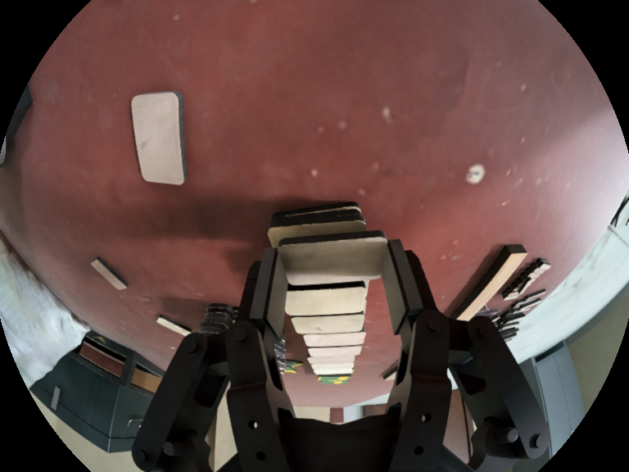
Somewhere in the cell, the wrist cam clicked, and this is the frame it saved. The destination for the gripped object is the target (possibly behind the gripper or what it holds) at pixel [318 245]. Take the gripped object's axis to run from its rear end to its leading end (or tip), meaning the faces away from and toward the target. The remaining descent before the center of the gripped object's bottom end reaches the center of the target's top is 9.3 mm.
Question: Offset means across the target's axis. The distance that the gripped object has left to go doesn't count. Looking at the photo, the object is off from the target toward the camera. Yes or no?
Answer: Yes
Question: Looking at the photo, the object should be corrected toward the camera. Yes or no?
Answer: No
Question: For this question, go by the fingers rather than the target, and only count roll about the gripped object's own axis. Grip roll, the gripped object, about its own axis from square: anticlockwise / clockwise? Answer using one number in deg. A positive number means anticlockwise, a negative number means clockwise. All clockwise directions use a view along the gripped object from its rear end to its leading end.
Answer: 0.9
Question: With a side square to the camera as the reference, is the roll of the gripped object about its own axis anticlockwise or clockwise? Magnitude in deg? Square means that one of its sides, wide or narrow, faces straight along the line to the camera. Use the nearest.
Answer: 1.5 degrees anticlockwise
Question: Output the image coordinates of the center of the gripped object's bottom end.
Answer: x=333, y=256
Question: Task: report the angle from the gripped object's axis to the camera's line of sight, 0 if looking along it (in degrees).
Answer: 46.9
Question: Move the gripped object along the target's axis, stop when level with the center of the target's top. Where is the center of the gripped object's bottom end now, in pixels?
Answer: x=332, y=242
